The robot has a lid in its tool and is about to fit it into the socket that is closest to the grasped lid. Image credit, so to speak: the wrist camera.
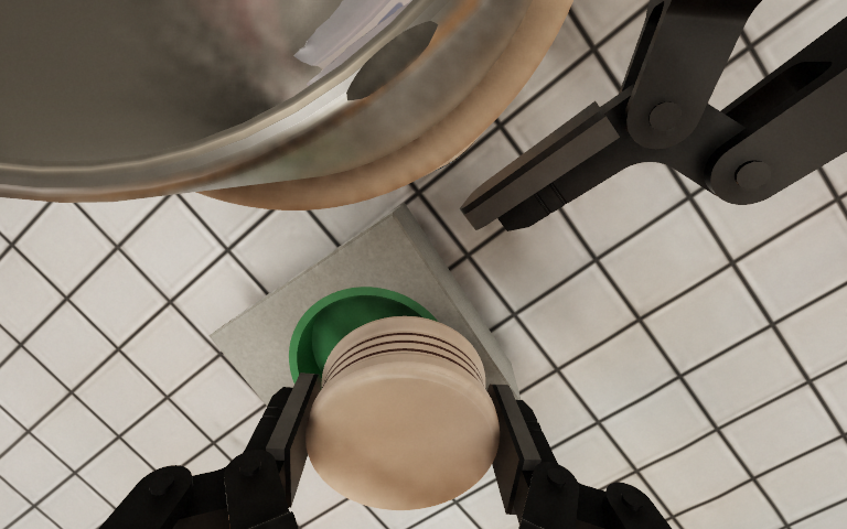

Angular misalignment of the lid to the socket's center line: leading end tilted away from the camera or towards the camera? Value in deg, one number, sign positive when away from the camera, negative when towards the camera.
-5.6
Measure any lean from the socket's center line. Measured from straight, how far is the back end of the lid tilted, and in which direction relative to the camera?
5.6°, away from the camera
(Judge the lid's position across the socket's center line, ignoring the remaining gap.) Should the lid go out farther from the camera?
Yes
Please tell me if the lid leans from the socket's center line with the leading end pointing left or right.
left
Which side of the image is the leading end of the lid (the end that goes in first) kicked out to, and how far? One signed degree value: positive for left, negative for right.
8.9°
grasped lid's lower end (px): (404,385)
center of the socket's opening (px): (370,367)
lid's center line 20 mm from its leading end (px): (403,424)
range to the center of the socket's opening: 17.6 cm
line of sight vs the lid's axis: 40.6 degrees
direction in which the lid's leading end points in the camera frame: [-0.04, -0.39, 0.92]
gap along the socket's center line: 13.1 mm
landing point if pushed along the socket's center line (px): (408,368)
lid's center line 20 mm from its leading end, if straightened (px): (396,417)
